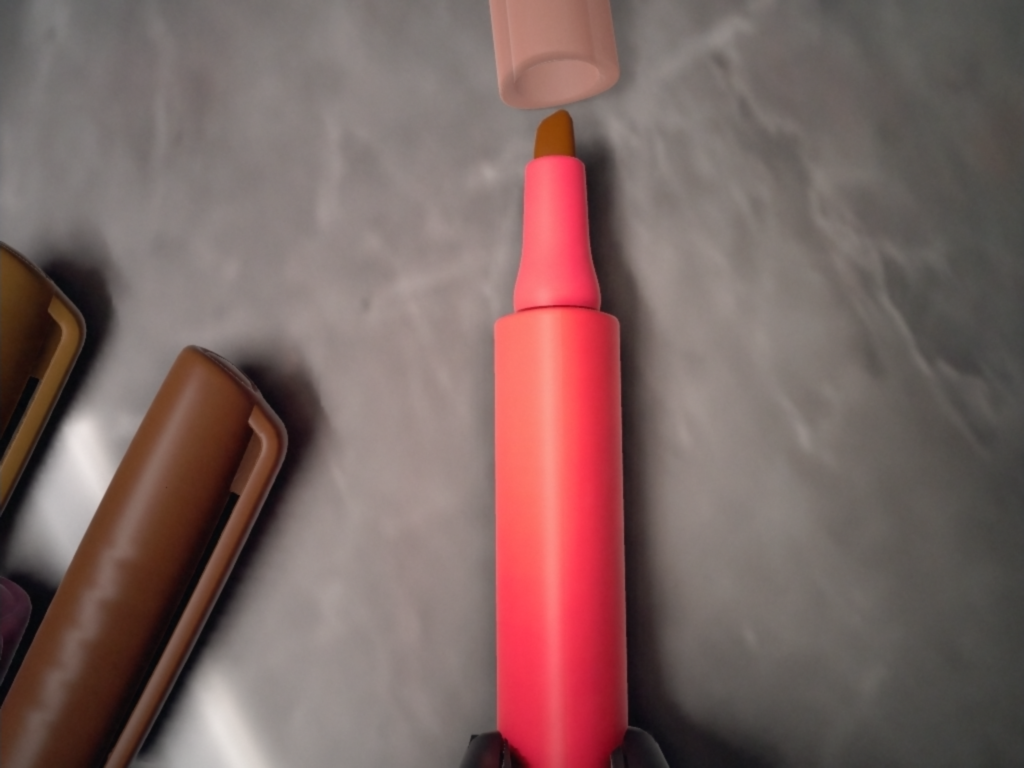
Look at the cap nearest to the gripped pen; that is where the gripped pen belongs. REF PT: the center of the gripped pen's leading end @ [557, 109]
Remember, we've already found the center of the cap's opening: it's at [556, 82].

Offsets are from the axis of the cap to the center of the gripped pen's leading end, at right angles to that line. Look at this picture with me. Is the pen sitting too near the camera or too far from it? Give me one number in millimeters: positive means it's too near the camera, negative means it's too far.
+2 mm
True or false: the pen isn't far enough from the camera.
True
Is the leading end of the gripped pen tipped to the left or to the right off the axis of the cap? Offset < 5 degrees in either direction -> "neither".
Right
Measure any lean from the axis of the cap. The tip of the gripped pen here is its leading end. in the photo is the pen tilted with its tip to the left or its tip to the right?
right
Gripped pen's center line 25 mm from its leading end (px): [560, 307]
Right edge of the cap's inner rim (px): [598, 75]
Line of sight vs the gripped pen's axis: 66 degrees
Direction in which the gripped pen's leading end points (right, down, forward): [-0.01, -1.00, 0.09]
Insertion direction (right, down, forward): [-0.12, -0.99, 0.10]
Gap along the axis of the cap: 4 mm
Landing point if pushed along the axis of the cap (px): [553, 75]
